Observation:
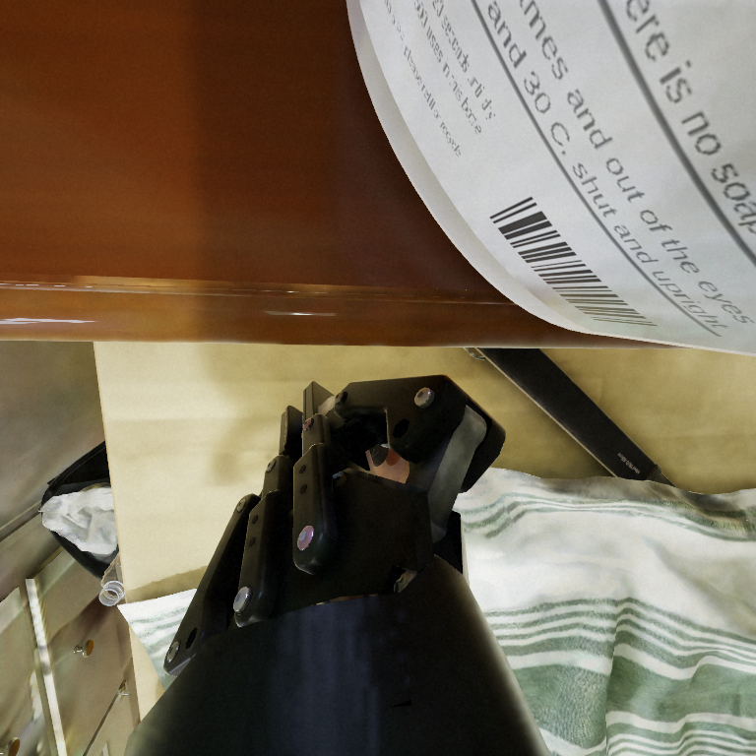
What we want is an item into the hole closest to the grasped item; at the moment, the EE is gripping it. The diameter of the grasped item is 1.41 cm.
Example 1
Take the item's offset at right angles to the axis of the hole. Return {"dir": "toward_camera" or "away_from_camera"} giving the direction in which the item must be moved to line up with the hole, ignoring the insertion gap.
{"dir": "toward_camera"}
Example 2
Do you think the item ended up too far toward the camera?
No
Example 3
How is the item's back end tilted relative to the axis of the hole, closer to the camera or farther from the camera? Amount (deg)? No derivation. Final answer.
0°
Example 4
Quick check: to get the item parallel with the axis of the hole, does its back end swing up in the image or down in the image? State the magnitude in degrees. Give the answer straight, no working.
down, 11°
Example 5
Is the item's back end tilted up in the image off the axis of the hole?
yes
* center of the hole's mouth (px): (393, 452)
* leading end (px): (382, 456)
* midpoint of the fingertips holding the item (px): (313, 409)
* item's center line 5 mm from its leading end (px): (375, 452)
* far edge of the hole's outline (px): (386, 449)
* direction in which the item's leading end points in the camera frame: [0.73, 0.55, 0.41]
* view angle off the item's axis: 59°
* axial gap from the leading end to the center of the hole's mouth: 3.9 mm
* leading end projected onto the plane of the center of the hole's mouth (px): (388, 458)
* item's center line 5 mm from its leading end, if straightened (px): (374, 454)
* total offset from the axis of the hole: 5.7 mm
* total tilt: 11°
